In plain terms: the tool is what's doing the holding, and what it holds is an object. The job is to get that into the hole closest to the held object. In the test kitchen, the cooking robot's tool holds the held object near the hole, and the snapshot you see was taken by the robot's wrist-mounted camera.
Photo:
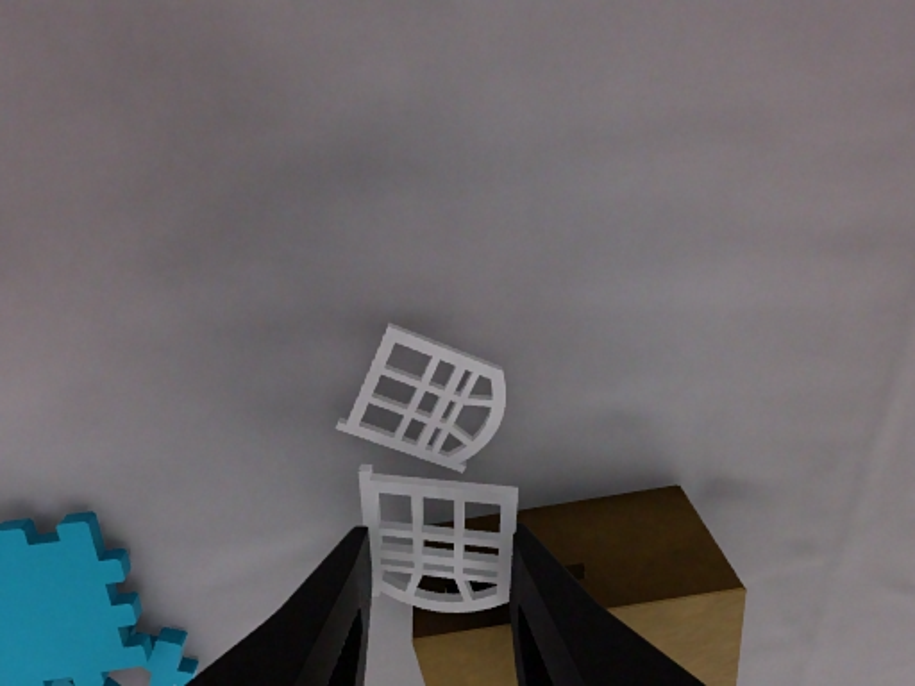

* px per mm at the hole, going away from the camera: 3.8
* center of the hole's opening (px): (514, 581)
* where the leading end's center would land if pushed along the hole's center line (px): (442, 616)
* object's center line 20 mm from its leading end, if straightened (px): (421, 537)

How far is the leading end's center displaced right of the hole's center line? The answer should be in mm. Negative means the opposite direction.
-16.9

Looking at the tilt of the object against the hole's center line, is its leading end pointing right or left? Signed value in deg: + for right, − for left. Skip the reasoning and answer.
-10

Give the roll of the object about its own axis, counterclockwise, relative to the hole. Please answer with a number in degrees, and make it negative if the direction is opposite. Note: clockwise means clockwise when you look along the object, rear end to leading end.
-11

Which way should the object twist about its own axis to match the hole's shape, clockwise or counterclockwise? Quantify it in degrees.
11 degrees counterclockwise
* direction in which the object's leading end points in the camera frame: [0.00, 0.91, 0.42]

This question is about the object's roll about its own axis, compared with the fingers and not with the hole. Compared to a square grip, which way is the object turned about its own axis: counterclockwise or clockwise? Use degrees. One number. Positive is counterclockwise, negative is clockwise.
-10

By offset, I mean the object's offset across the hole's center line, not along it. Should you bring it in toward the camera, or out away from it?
Out away from it

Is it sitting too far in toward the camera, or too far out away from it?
Too far in toward the camera
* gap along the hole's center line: 2.9 mm
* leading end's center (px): (439, 607)
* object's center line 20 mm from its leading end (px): (438, 535)
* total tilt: 10 degrees
